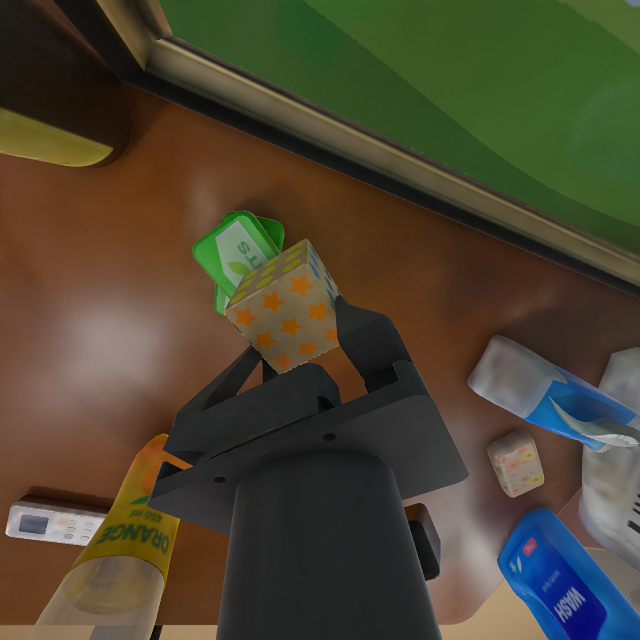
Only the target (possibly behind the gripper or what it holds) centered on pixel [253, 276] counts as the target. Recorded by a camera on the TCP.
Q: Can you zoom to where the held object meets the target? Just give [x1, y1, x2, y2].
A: [80, 150, 420, 490]
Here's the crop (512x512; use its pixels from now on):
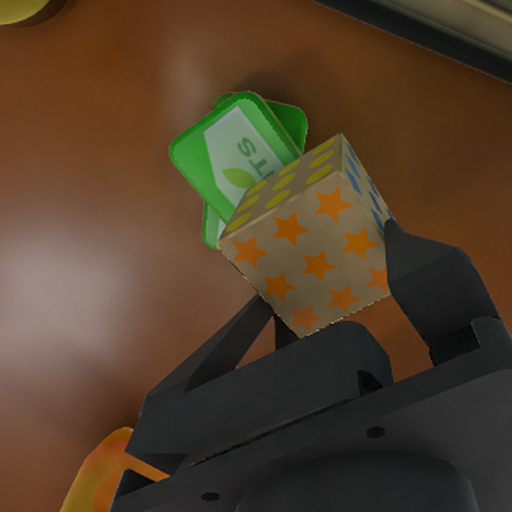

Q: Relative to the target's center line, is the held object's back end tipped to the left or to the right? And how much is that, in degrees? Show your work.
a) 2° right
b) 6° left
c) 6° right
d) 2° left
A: Leading end at (323, 207)
50 mm back along its center line: (318, 259)
If it were straight, that would be at (330, 243)
The difference has a component of 13.4 px to the left
At about 2.62 px/mm, that's 13.4 / 2.62 = 5.1 mm
Its back end leans asin(5.1 / 50) = 6° that way, so its leading end points to the right
So: b

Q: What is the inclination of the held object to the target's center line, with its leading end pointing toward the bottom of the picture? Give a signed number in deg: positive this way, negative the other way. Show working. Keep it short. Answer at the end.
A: Leading end at (323, 207)
50 mm back along its center line: (318, 259)
If it were straight, that would be at (330, 243)
The difference has a component of 16.4 px toward the bottom of the picture
At about 2.43 px/mm, that's 16.4 / 2.43 = 6.7 mm
Its back end leans asin(6.7 / 50) = 8° that way, so its leading end points toward the top of the picture
So: -8

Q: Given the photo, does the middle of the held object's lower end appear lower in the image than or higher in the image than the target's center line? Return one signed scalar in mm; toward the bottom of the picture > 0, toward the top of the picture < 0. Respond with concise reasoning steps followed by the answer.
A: Leading end at (323, 207), target at (260, 190)
Gap along the axis ≈ 10.9 mm
Pushed straight on, it lands at (322, 202)
Its miss has a component of 13.5 px toward the bottom of the picture
Scale that way ≈ 1.94 px/mm
Offset = 13.5 / 1.94 = 7.0 mm
So: 7.0

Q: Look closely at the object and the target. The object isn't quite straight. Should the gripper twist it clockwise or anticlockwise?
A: anticlockwise

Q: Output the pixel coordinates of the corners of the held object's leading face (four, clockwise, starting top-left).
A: (244, 190), (341, 130), (398, 224), (309, 272)

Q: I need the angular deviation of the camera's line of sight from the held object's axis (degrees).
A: 24

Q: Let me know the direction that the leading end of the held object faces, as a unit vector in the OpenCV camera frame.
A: [-0.03, -0.50, 0.87]
